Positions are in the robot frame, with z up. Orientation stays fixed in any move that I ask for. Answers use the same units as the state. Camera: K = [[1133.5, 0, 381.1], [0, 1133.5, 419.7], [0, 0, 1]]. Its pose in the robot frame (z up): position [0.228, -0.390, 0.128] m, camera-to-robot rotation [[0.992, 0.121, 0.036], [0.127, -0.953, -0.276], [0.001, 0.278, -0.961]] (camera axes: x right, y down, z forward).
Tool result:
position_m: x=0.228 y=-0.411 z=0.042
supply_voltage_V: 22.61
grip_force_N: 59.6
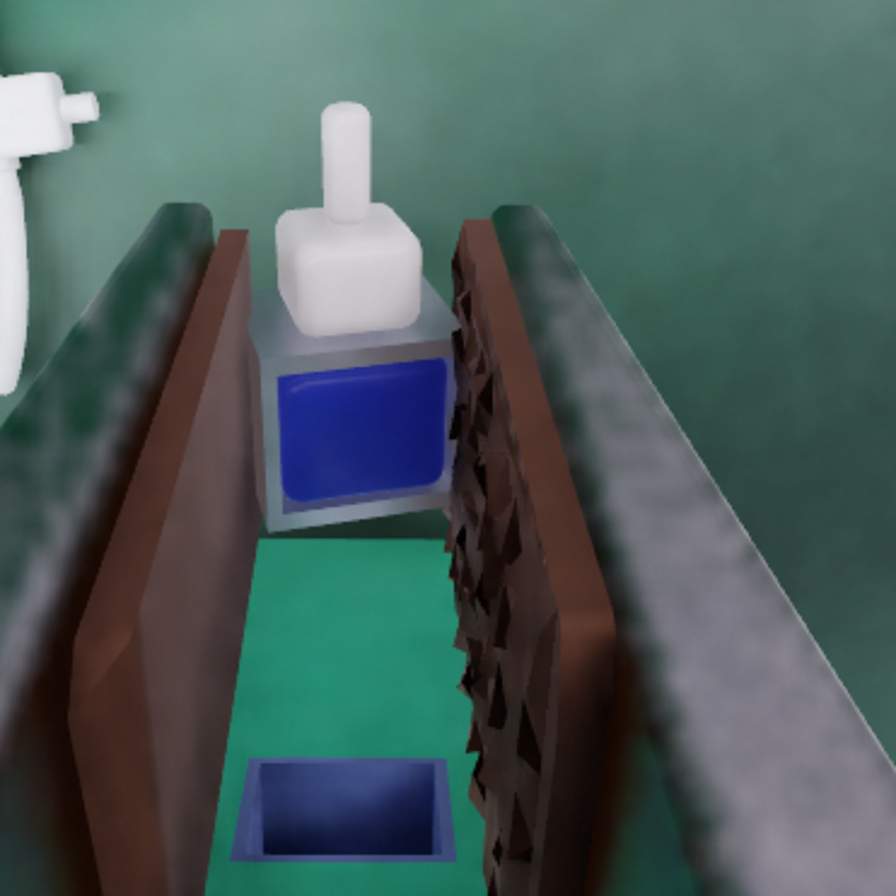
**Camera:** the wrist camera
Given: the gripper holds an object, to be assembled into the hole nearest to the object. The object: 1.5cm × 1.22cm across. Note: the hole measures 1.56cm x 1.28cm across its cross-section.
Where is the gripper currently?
x=0.228 y=-0.411 z=0.042
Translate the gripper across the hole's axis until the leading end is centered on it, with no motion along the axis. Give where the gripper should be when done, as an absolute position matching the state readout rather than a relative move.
x=0.228 y=-0.411 z=0.044
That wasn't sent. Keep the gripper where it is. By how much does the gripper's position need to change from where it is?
x=0.000 y=0.000 z=0.000
